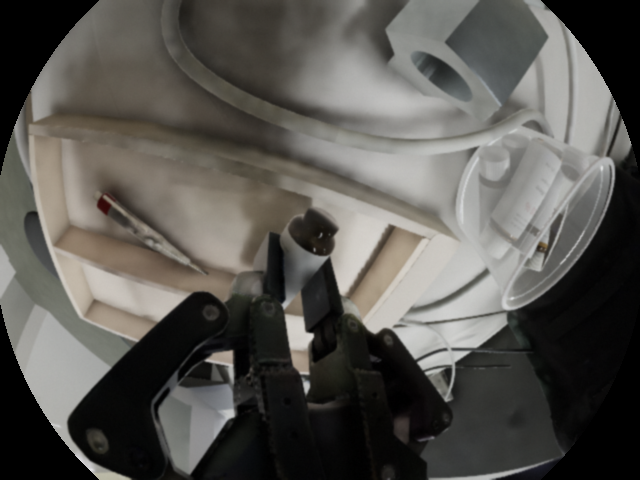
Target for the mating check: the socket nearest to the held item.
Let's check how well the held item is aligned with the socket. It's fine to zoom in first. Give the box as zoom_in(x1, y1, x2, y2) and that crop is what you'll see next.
zoom_in(240, 40, 550, 350)
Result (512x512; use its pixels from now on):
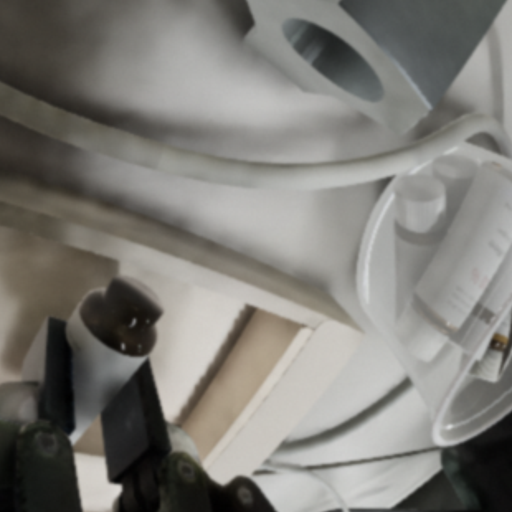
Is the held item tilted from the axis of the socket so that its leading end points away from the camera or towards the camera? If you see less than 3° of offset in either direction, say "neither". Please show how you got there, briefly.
If it were straight, the held item would be seen about 116° from end-on
It's seen about 114° from end-on
Its rear end leans 116 - 114 = 2° towards the camera, so its leading end points away from the camera
=> neither
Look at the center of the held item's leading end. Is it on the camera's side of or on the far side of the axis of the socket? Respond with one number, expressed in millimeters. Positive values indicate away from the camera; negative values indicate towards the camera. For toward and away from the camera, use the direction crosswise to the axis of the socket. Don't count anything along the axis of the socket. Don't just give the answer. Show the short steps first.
Leading end at (138, 294), socket at (332, 60)
Gap along the axis ≈ 73.3 mm
Pushed straight in, it lands at (319, 61)
Its miss has a component of 8.4 px away from the camera
Scale that way ≈ 1.45 px/mm
Offset = 8.4 / 1.45 = 5.8 mm
=> 5.8
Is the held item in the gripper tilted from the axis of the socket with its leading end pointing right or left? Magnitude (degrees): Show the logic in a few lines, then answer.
Leading end at (138, 294)
30 mm back along its center line: (85, 369)
If it were straight, that would be at (85, 366)
The difference has a component of 1.9 px right
At about 3.31 px/mm, that's 1.9 / 3.31 = 0.6 mm
Its rear end leans asin(0.6 / 30) = 1° that way, so its leading end points left
=> Left, 1°
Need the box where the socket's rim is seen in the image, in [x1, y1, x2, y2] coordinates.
[281, 18, 384, 102]
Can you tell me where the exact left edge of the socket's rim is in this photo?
(281, 24)
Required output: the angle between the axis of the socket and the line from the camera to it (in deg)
69°
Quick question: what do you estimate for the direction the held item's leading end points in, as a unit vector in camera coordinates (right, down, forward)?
[0.52, -0.70, -0.49]
